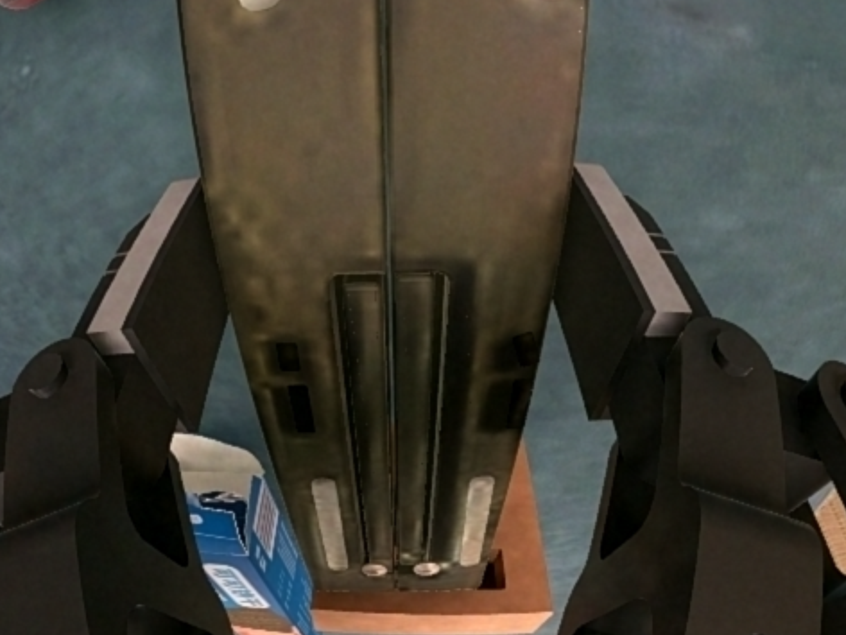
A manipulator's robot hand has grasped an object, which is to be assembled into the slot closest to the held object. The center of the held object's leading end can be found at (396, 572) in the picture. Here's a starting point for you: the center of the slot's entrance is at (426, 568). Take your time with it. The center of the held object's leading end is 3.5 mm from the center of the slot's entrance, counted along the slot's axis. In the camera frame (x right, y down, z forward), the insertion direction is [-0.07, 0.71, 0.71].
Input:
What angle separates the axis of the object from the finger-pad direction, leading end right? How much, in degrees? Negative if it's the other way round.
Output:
-1
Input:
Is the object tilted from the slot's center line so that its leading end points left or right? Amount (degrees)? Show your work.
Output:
Leading end at (396, 572)
50 mm back along its center line: (394, 483)
If it were straight, that would be at (410, 493)
The difference has a component of 18.9 px left
At about 3.91 px/mm, that's 18.9 / 3.91 = 4.8 mm
Its rear end leans asin(4.8 / 50) = 6° that way, so its leading end points right
Answer: right, 6°
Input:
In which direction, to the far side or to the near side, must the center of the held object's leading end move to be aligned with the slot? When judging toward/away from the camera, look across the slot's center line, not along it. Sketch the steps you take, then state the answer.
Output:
Leading end at (396, 572), slot at (426, 568)
Gap along the axis ≈ 3.5 mm
Pushed straight in, it lands at (395, 575)
Its miss has a component of 15.0 px to the near side
Scale that way ≈ 2.57 px/mm
Offset = 15.0 / 2.57 = 5.8 mm
Answer: far side
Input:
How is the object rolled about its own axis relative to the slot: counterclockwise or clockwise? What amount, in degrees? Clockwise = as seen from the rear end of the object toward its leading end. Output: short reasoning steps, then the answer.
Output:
Across its leading end, its midline runs from (315, 571) to (477, 569)
Matched to the slot, that would run from (315, 570) to (477, 570)
So it's rolled about 1° counterclockwise
Answer: counterclockwise, 1°
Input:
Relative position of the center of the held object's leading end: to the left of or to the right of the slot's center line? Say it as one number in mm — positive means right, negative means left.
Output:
-9.8
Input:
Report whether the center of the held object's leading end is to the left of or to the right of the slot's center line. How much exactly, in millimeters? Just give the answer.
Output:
left, 9.8 mm
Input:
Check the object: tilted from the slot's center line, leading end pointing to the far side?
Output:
no
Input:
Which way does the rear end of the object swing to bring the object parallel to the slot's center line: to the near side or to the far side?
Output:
near side
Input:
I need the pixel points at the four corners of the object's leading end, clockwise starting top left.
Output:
(317, 551), (475, 550), (479, 589), (313, 591)
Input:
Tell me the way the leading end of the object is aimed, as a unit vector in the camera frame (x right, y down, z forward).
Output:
[0.02, 0.75, 0.66]
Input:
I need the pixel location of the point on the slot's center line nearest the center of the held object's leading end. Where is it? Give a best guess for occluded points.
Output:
(427, 564)
